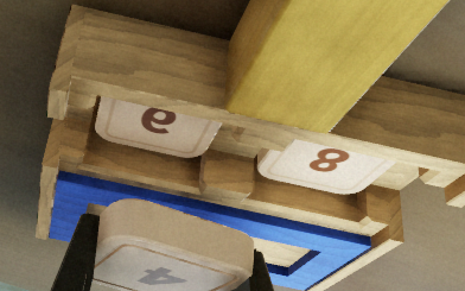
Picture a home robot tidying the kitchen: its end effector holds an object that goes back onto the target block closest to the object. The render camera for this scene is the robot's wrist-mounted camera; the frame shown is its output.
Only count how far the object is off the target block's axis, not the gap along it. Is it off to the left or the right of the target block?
right
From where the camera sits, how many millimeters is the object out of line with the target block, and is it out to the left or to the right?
4.0 mm, to the right
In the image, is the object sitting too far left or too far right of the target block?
Right
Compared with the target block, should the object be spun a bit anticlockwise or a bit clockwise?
anticlockwise
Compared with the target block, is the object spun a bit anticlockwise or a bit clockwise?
clockwise
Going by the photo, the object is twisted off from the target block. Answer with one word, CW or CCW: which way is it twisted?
CW
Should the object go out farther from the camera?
Yes
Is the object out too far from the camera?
No
